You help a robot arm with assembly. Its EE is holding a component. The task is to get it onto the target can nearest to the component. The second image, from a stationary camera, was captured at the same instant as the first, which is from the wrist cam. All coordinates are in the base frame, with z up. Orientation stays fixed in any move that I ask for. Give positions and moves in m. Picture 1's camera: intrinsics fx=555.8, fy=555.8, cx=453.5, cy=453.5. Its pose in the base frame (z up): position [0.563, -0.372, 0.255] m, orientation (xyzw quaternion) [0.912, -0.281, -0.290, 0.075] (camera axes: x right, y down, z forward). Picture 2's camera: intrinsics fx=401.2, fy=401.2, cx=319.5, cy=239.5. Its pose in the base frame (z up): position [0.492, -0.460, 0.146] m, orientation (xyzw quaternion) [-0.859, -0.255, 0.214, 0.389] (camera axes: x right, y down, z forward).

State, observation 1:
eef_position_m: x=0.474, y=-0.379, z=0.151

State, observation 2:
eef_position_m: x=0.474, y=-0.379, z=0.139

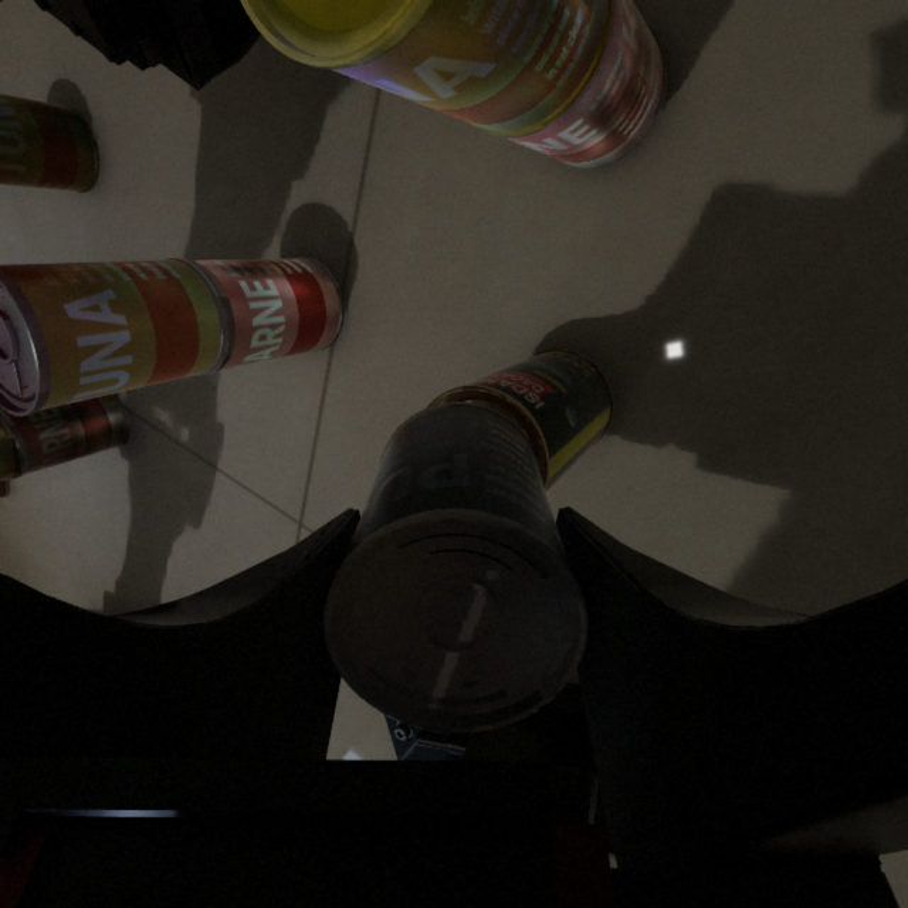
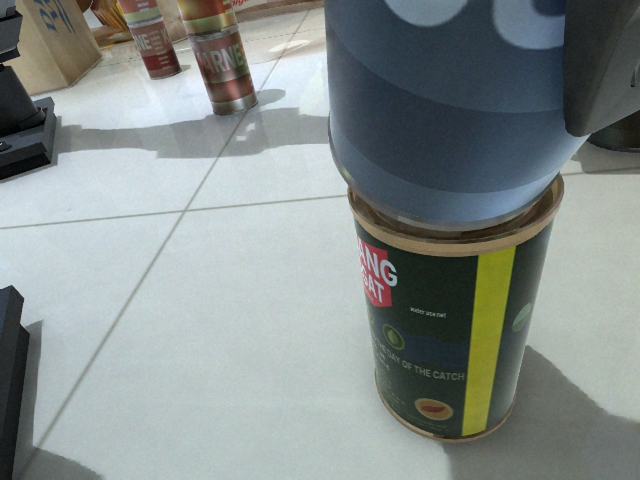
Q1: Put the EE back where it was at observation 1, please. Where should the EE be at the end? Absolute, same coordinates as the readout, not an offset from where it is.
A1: x=0.474, y=-0.379, z=0.151
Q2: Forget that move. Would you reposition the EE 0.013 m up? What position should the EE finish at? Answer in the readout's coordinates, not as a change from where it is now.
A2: x=0.474, y=-0.379, z=0.152
